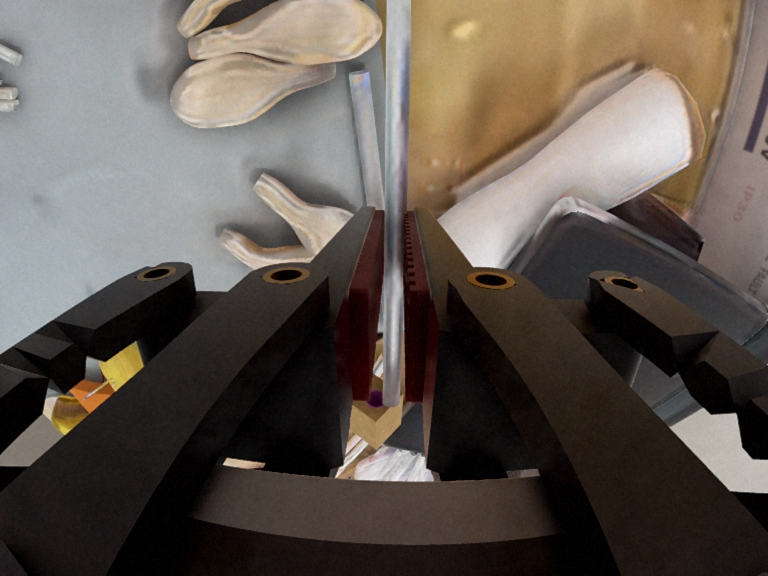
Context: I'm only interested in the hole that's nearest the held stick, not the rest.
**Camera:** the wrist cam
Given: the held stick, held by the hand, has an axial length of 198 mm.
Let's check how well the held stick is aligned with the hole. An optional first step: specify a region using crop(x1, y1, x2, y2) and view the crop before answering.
crop(330, 320, 440, 430)
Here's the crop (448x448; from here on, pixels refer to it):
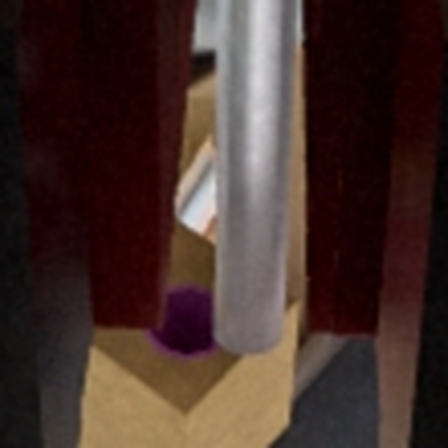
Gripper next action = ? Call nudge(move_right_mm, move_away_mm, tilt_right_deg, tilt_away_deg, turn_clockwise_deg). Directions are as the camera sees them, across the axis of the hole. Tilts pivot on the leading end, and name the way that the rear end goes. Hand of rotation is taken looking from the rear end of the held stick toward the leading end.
nudge(-6.4, 5.4, 0, -15, 0)
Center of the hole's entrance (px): (187, 321)
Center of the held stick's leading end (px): (249, 333)
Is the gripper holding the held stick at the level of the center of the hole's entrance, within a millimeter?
No
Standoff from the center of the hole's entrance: 6.7 mm
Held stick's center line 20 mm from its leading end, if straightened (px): (253, 220)
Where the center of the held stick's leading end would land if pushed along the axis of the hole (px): (247, 365)
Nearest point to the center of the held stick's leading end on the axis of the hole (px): (186, 287)
